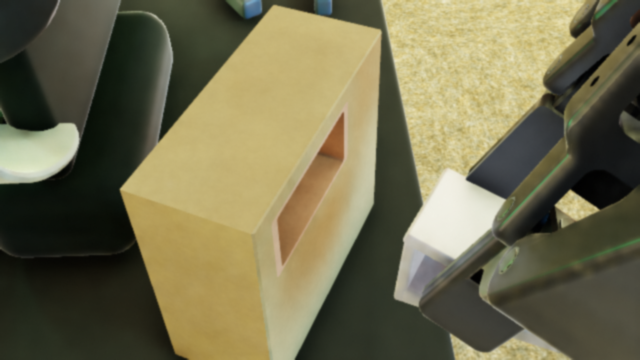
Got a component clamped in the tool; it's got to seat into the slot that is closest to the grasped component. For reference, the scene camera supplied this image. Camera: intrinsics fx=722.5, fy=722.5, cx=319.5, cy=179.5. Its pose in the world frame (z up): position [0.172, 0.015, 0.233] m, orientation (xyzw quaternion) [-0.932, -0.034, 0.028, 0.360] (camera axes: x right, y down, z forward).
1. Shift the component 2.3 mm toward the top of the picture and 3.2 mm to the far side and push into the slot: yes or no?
No. That move goes the wrong way. Turn the component 20.8° counterclockwise, as seen from its tail end. Shift the component 2.3 mm toward the top of the picture and 3.2 mm to the near side. Then push it straight in.

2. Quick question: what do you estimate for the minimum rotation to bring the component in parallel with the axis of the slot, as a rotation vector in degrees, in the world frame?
[0, 0, -1]

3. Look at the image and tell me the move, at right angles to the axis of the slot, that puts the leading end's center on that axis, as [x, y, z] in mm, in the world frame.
[-0.1, -0.2, 3.9]

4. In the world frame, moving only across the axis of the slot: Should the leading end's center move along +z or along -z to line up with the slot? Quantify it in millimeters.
+z, 3.9 mm

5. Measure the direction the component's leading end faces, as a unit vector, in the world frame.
[-0.95, 0.31, 0.00]

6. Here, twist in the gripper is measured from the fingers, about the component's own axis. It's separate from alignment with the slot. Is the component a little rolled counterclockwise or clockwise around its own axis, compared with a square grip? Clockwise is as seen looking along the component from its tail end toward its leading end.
Clockwise
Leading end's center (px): (419, 227)
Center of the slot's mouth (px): (313, 186)
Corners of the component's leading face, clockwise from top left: (444, 165), (432, 223), (390, 299), (403, 233)
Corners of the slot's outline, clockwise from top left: (343, 110), (343, 160), (282, 267), (276, 218)
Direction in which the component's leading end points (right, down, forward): [-0.92, -0.27, 0.28]
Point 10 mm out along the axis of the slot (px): (347, 196)
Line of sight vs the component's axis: 82.0°
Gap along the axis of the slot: 31.0 mm
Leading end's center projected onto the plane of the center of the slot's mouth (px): (314, 195)
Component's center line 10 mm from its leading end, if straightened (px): (455, 239)
